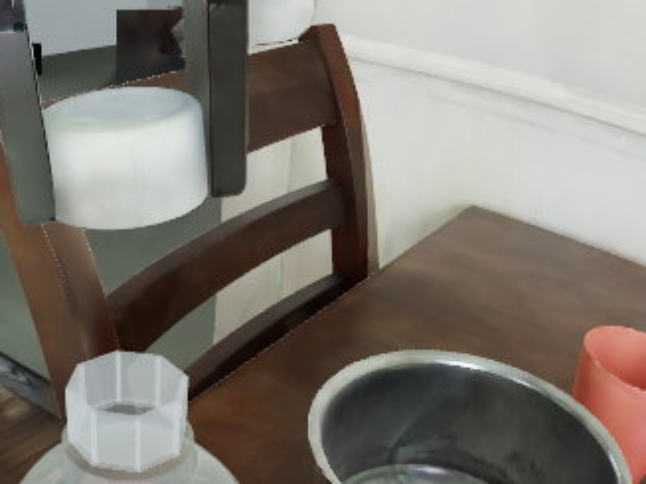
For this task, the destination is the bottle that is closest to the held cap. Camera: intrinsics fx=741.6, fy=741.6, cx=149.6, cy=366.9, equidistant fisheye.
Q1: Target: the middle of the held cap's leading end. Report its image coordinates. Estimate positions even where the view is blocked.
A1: (126, 194)
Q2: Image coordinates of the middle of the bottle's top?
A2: (128, 382)
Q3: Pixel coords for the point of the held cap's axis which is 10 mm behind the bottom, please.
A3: (120, 143)
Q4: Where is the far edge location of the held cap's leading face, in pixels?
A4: (125, 165)
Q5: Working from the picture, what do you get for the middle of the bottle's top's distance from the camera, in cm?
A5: 14.7 cm
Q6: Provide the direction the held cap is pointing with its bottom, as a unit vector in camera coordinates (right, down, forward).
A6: [0.08, 0.80, 0.59]
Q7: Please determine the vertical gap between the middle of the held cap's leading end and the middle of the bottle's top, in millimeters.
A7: 37 mm
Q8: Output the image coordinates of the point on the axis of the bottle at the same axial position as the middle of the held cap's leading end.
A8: (127, 208)
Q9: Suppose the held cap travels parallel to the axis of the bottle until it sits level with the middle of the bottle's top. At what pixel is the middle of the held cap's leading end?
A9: (127, 363)
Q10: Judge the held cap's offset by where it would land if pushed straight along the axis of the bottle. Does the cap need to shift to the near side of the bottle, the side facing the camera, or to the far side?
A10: near
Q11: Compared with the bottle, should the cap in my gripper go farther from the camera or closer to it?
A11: It should go closer to the camera.
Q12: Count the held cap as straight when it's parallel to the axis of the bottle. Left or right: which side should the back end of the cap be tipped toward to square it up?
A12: Right
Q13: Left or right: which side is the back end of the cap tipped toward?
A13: Left
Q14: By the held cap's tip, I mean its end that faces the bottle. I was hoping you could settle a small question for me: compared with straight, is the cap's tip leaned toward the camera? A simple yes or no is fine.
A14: No
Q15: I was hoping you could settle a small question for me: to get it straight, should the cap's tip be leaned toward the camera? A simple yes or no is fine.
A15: Yes
